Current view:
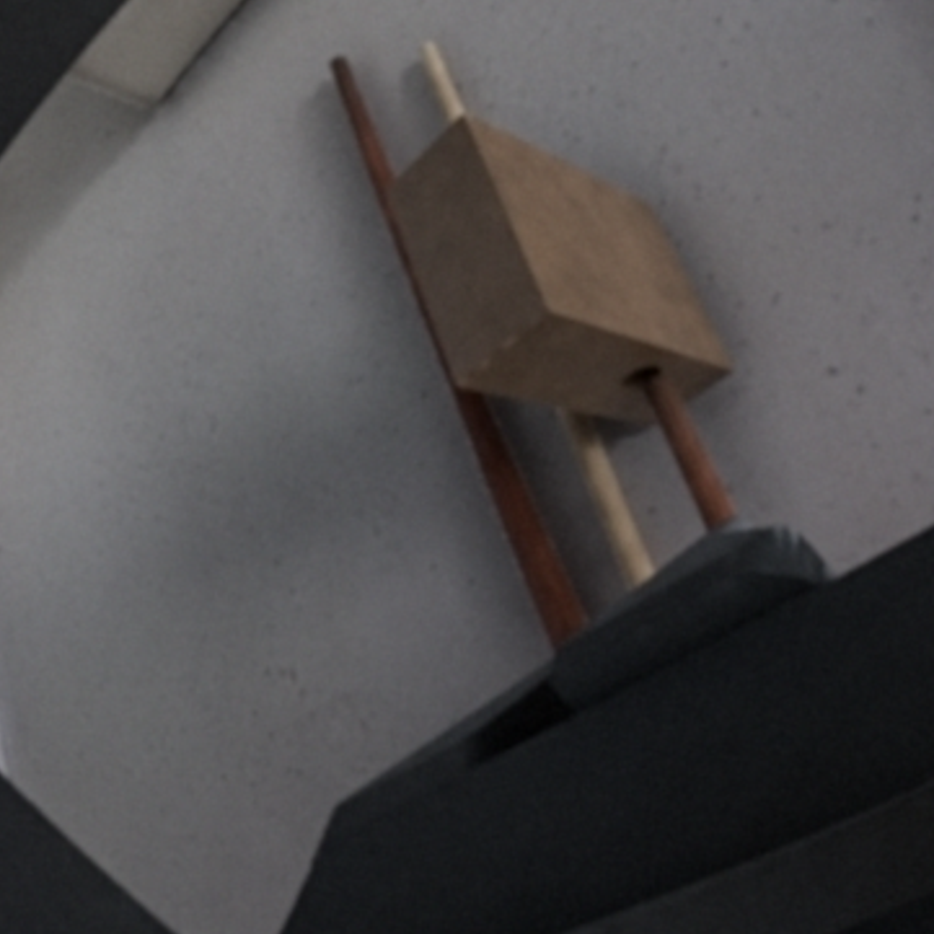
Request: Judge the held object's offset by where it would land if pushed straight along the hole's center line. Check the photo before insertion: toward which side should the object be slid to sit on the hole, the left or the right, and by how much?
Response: The left, 2 mm
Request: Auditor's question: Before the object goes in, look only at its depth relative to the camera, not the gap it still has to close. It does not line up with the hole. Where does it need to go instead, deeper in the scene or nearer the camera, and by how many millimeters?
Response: Nearer the camera, 2 mm
